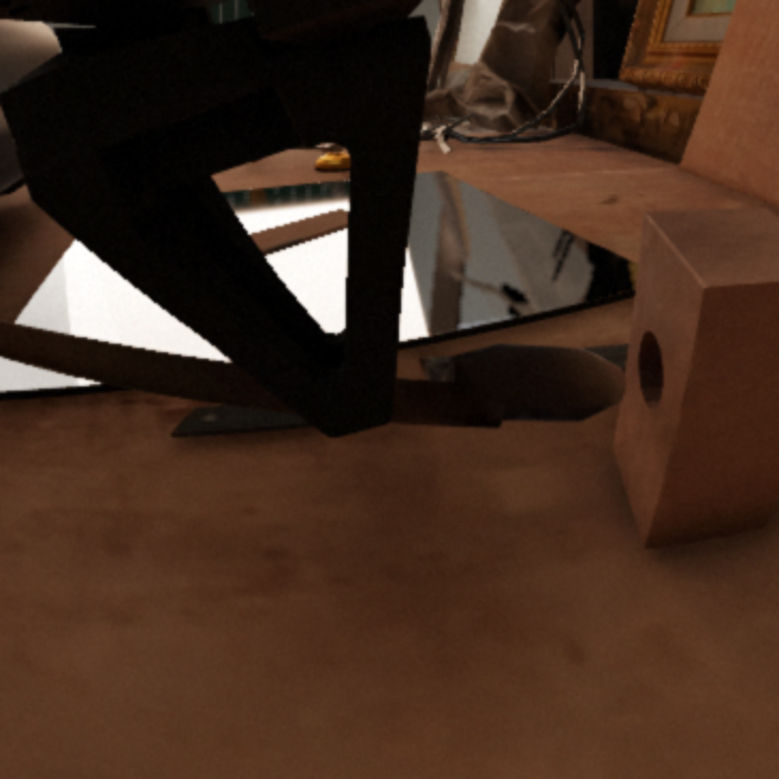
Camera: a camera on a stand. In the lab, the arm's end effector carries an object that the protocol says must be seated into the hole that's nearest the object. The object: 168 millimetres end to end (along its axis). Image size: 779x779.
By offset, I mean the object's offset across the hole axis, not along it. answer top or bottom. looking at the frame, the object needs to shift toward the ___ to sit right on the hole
top
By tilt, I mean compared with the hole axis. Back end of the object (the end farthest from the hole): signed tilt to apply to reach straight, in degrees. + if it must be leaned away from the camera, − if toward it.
13°
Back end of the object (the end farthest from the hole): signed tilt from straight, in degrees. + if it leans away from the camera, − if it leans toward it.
-13°
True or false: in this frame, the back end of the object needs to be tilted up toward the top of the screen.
False
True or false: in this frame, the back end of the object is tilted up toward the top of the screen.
True
